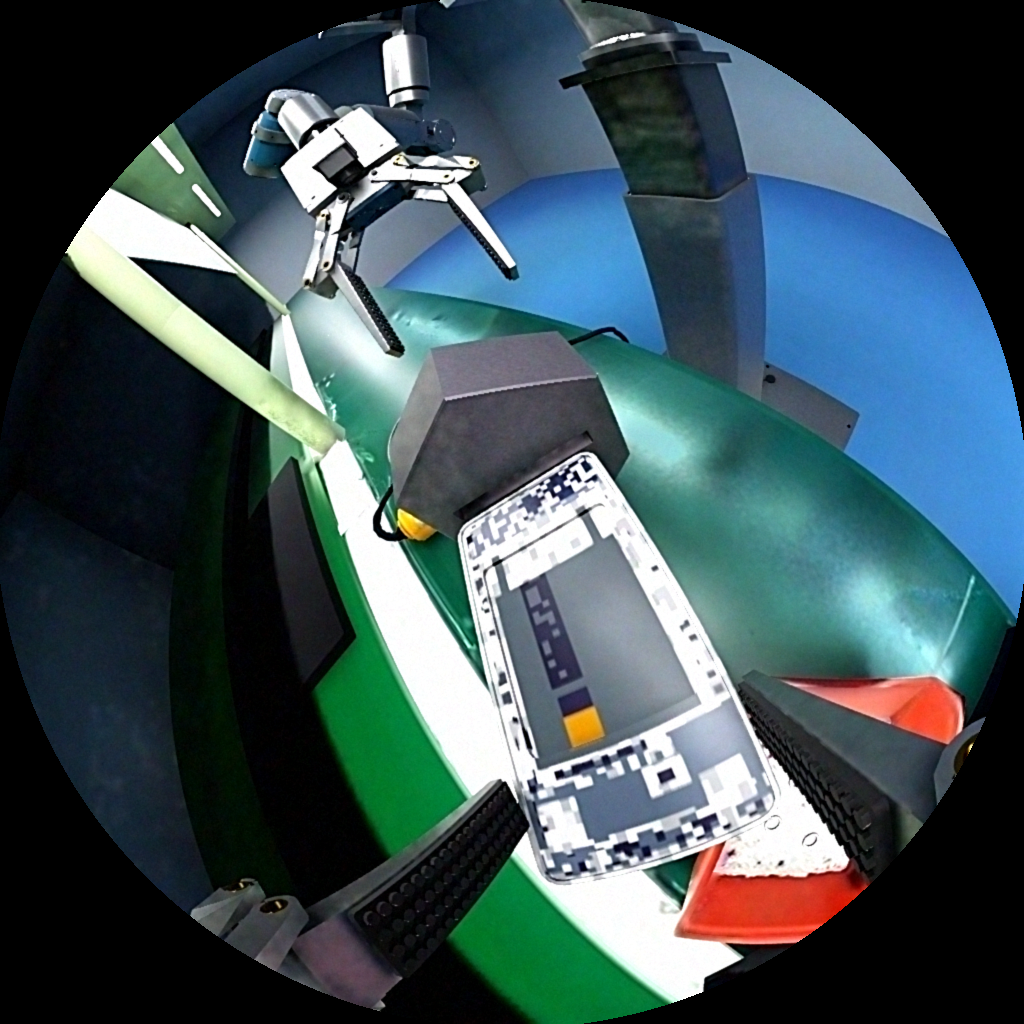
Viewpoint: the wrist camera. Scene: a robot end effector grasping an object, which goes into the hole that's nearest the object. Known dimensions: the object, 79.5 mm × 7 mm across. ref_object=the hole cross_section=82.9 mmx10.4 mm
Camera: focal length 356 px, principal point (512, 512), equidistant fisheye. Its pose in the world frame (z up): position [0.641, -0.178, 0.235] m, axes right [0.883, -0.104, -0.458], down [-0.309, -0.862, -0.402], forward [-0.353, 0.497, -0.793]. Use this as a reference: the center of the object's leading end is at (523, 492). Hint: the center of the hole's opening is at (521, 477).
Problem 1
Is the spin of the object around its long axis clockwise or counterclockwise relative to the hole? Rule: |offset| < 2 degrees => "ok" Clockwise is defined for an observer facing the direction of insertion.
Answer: ok
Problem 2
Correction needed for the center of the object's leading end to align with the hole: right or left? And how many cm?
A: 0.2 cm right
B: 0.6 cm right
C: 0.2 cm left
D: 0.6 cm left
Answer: A
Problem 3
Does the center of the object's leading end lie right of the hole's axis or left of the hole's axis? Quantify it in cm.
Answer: Left, 0.2 cm
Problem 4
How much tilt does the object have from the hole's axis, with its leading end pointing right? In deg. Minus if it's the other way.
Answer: 0
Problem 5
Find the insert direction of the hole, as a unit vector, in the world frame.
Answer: [-0.22, 0.98, 0.00]
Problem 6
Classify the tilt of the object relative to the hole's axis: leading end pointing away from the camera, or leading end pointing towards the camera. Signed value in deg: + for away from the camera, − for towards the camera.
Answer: 9
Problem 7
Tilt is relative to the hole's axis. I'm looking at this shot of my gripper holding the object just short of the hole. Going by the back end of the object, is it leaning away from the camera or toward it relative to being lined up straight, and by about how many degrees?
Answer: Toward the camera, 9°
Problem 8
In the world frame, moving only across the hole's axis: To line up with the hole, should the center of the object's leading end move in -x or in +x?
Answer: +x
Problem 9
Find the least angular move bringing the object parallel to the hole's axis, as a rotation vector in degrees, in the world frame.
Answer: [9, 2, -2]
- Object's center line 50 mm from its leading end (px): (554, 573)
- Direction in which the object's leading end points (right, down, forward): [-0.24, -0.69, 0.69]
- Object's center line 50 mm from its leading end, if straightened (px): (559, 580)
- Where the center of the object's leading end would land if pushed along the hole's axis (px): (517, 478)
